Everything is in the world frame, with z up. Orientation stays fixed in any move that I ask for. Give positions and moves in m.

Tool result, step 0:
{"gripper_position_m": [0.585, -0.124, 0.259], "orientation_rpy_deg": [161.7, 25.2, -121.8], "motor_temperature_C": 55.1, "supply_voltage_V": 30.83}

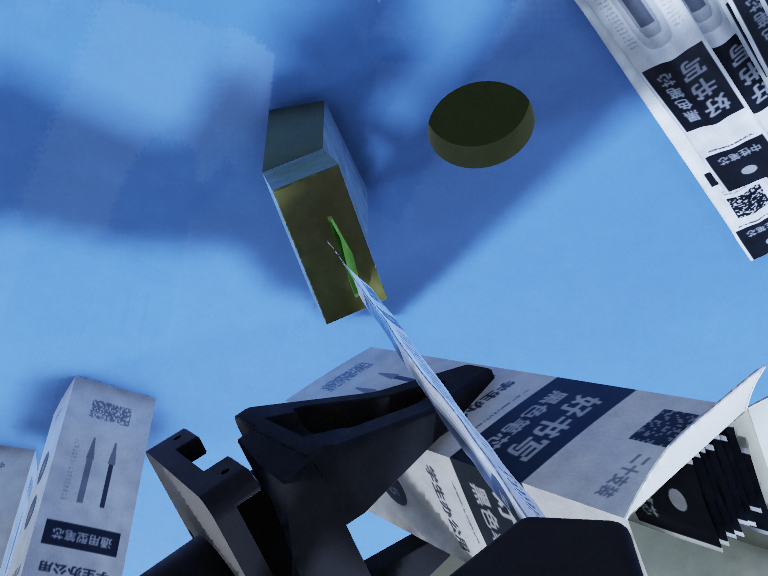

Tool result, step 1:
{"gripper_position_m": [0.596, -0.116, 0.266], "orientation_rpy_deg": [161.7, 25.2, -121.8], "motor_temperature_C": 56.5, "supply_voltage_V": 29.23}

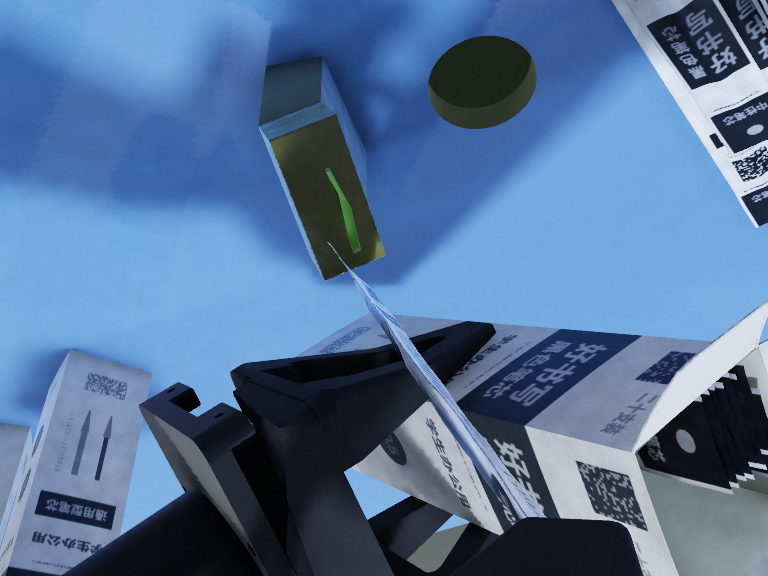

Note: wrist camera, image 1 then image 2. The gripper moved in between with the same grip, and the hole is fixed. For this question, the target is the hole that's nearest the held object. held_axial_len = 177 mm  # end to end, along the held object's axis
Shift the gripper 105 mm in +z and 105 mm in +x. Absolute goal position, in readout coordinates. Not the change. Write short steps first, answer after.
Now at [0.596, -0.116, 0.266]
Move by [0.105, 0.000, 0.105]
x: 0.596 + 0.105 = 0.701
y: -0.116 + 0.000 = -0.116
z: 0.266 + 0.105 = 0.371
=> [0.701, -0.116, 0.371]
